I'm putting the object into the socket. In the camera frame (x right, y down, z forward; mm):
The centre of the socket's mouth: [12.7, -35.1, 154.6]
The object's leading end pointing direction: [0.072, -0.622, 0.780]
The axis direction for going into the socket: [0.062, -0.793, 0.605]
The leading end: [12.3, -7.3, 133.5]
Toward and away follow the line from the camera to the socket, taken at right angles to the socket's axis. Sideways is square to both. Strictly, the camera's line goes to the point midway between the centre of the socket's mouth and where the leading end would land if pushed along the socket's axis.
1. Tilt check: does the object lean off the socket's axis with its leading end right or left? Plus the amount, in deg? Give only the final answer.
left, 0.1°

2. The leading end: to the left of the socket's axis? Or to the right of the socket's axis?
right

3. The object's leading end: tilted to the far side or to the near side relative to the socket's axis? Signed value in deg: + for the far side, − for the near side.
14.0

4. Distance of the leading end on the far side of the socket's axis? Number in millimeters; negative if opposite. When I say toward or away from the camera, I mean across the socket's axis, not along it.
0
